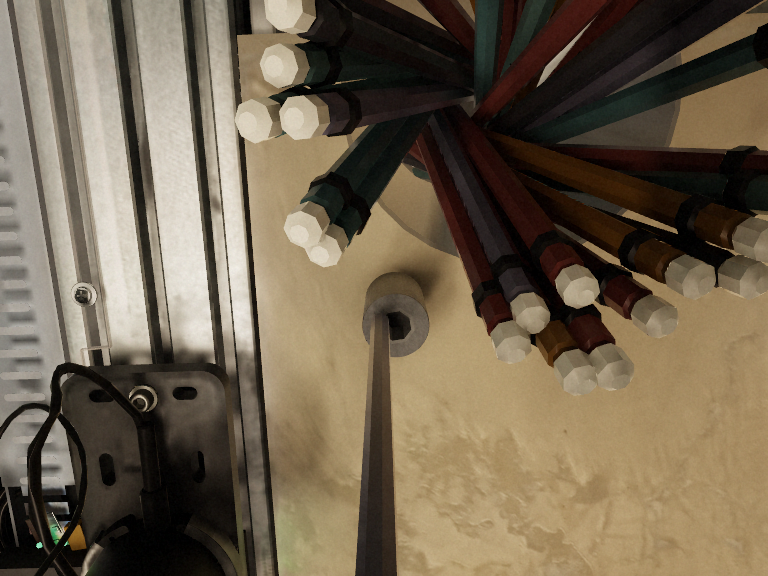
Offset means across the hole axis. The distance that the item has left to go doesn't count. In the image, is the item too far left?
Yes
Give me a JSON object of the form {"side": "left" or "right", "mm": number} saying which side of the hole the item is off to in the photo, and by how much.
{"side": "left", "mm": 6.2}
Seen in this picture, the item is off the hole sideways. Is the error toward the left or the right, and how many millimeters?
Toward the left, 6.2 mm
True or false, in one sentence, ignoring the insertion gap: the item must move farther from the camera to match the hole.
True, it must move farther from the camera.
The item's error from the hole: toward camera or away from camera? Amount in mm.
Toward camera, 3.0 mm.
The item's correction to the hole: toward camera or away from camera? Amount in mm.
Away from camera, 3.0 mm.
